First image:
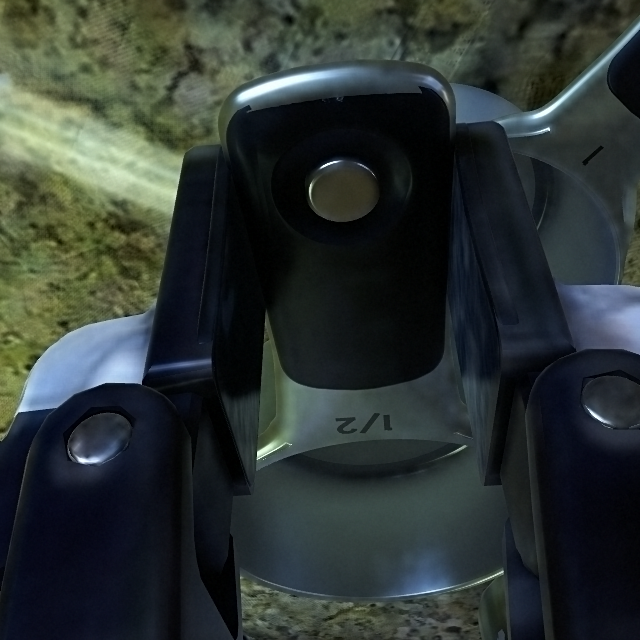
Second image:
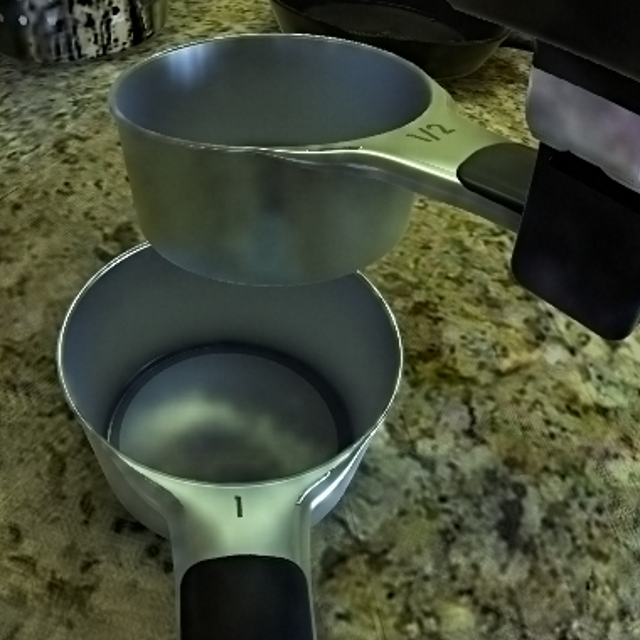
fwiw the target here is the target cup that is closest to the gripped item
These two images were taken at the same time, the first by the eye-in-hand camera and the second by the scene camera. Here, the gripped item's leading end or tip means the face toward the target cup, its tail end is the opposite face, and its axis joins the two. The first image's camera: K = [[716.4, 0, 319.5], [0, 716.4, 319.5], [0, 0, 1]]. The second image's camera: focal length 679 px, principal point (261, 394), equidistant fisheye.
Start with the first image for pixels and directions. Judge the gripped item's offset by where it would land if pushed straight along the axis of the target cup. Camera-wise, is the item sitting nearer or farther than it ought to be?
farther
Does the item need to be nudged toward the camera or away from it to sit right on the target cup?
Toward it
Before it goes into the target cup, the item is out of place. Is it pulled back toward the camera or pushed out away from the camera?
Pushed out
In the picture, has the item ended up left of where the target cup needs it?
Yes
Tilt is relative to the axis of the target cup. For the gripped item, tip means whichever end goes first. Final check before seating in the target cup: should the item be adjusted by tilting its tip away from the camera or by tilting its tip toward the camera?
It should be adjusted by tilting its tip 6° away from the camera.
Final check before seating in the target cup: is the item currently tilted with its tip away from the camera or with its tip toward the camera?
It is tilted with its tip 6° toward the camera.
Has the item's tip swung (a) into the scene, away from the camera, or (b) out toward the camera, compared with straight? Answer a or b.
b
